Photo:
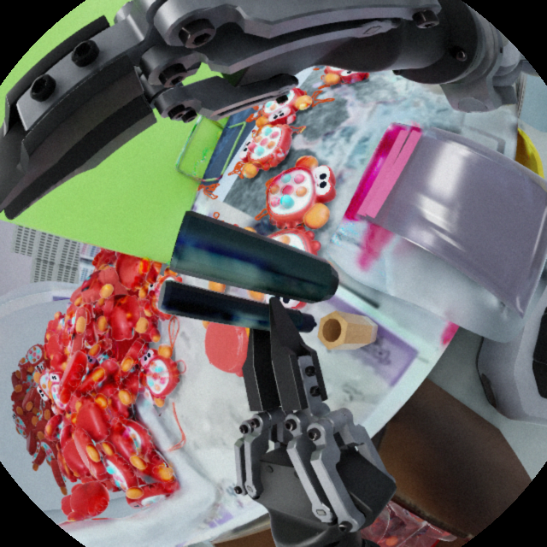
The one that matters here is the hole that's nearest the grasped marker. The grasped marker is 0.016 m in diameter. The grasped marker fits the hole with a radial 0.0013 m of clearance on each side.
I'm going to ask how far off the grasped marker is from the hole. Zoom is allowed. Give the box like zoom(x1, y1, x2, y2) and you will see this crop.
zoom(240, 240, 380, 380)
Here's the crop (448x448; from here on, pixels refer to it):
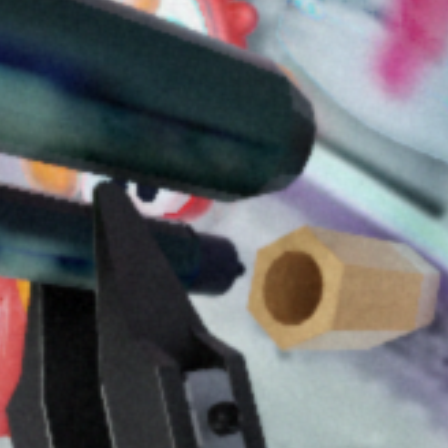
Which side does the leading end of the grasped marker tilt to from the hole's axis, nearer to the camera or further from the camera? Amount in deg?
Further, 1 degree
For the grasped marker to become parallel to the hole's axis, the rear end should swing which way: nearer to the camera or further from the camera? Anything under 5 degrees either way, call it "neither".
neither
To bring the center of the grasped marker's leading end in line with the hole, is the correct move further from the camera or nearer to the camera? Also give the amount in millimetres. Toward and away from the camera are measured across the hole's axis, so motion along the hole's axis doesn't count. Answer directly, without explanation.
Further, 4.6 mm
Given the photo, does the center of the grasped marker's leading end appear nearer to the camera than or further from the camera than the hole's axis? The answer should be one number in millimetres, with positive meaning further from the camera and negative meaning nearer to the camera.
-4.6
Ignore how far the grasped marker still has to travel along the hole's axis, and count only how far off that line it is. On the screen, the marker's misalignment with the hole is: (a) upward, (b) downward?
(a) upward
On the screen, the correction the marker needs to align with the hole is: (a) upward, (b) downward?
(b) downward
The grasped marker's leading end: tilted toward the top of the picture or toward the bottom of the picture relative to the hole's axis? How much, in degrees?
Down, 1 degree
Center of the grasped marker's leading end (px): (242, 270)
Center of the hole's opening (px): (292, 287)
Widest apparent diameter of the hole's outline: 76 px
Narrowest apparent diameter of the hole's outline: 59 px
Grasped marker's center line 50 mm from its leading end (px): (50, 238)
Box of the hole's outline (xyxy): [263, 250, 322, 325]
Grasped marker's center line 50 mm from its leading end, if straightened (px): (46, 242)
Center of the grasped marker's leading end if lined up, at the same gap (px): (225, 281)
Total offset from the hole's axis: 5.4 mm
